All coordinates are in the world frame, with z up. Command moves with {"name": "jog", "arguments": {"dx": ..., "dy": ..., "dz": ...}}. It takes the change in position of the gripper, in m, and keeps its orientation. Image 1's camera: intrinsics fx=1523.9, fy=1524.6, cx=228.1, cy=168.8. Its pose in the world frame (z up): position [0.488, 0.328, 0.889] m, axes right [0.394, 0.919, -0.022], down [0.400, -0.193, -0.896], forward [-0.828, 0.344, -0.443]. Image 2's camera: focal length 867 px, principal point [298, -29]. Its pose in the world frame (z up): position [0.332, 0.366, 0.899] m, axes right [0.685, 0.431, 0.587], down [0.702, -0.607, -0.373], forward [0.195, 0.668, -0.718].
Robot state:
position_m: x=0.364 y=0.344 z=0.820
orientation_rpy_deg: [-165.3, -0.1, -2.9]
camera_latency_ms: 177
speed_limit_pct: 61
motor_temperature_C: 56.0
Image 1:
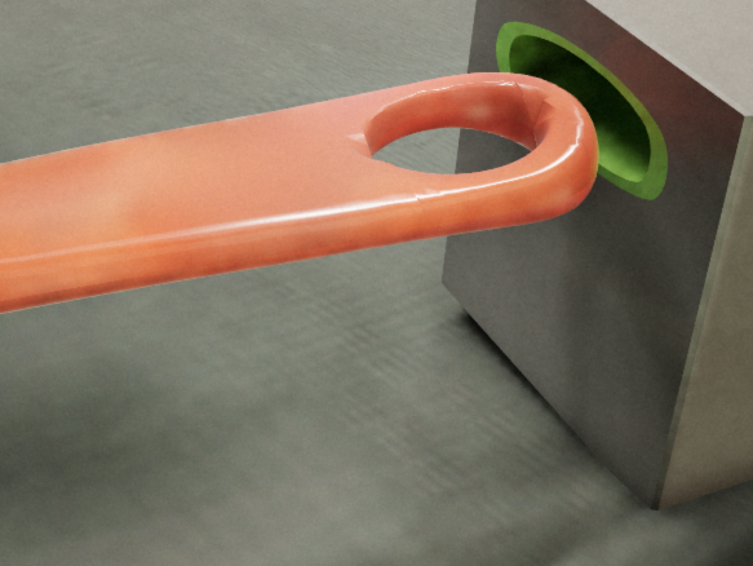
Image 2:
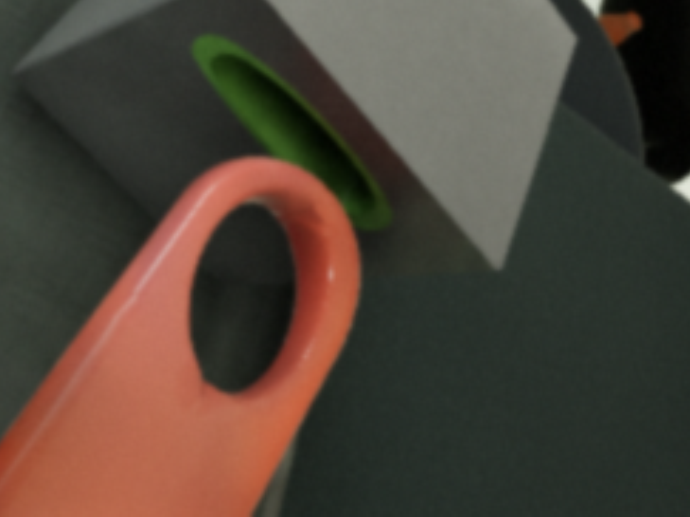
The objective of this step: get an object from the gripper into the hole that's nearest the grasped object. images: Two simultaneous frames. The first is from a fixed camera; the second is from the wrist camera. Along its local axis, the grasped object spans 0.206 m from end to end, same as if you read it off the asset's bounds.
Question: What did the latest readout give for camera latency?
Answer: 177 ms
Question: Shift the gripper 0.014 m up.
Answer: {"name": "jog", "arguments": {"dx": 0.000, "dy": 0.000, "dz": 0.014}}
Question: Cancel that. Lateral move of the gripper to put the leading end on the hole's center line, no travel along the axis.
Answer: {"name": "jog", "arguments": {"dx": -0.005, "dy": 0.000, "dz": 0.000}}
